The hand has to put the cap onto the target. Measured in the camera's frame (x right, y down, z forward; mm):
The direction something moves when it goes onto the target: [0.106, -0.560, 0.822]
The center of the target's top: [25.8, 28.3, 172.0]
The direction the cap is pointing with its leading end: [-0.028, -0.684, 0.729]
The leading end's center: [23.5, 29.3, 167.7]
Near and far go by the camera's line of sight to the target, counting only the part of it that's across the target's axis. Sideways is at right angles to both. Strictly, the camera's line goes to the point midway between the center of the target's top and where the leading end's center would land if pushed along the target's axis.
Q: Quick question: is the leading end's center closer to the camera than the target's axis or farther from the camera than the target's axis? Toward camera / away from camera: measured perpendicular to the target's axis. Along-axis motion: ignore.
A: Closer
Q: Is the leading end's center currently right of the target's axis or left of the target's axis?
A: Left
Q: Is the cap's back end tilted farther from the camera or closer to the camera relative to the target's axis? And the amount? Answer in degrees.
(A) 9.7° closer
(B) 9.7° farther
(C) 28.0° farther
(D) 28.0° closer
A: B
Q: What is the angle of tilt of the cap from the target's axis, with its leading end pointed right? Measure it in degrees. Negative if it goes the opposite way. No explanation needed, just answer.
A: -6.7
